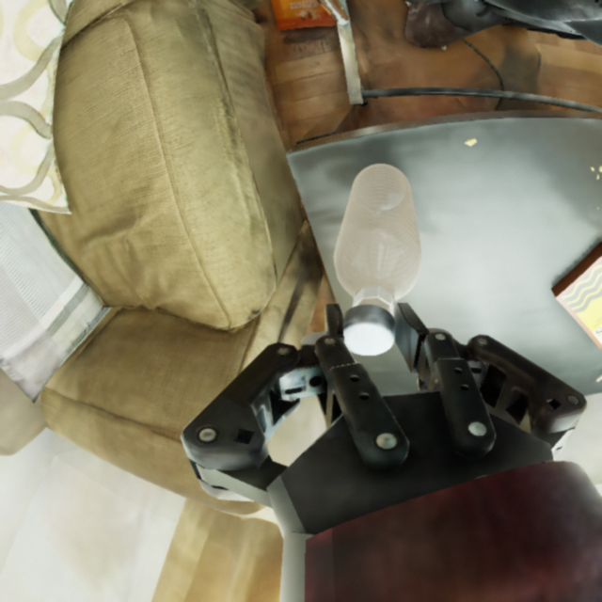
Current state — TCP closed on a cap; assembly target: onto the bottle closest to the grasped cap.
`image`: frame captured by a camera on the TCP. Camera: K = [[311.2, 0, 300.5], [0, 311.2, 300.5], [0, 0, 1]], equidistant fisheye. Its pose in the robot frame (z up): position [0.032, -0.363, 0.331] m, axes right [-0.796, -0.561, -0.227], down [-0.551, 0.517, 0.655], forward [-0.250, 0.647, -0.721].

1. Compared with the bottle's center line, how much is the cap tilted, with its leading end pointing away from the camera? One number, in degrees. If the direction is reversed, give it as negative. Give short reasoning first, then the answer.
If it were straight, the cap would be seen about 45° from end-on
It's seen about 49° from end-on
Its rear end leans 49 - 45 = 4° further from the camera, so its leading end points nearer to the camera
So: -4
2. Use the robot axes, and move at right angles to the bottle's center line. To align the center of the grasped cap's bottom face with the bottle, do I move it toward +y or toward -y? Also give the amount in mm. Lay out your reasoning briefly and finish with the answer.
Move to the right ≈ 2.1 mm, along [-0.76, -0.64, 0.00]
Move further from the camera ≈ -0.1 mm, along [-0.64, 0.76, 0.00]
y: 2.1 × -0.64 + -0.1 × 0.76 = -1.4 mm
So: -y, 1.4 mm
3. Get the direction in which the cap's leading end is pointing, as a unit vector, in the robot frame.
[0.05, -0.05, -1.00]
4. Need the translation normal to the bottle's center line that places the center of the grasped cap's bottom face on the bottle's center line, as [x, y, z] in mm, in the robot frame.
[-1.5, -1.4, 0.0]
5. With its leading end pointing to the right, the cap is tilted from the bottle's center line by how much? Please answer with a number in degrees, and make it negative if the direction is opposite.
0
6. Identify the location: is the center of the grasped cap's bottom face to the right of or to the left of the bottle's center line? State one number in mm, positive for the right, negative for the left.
-2.1
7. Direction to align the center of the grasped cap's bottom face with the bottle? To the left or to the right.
Right
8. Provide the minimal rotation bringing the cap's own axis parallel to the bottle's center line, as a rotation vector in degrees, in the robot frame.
[3, 3, 0]
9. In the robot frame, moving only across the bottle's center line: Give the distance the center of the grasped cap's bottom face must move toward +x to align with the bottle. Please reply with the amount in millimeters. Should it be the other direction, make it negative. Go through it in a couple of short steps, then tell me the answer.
Move to the right ≈ 2.1 mm, along [-0.76, -0.64, 0.00]
Move further from the camera ≈ -0.1 mm, along [-0.64, 0.76, 0.00]
x: 2.1 × -0.76 + -0.1 × -0.64 = -1.5 mm
So: -1.5
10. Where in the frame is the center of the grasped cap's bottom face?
(368, 322)
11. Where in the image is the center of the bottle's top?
(372, 311)
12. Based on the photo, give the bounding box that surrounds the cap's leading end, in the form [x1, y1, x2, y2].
[342, 303, 395, 339]
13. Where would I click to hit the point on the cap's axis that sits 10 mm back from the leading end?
(366, 336)
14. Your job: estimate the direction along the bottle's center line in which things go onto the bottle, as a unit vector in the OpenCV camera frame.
[0.23, -0.66, 0.72]
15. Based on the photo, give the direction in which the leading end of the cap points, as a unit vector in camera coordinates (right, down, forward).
[0.21, -0.71, 0.68]
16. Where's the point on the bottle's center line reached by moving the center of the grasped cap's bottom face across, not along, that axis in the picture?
(372, 322)
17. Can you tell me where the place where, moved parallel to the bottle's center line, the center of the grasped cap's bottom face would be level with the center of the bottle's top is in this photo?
(369, 311)
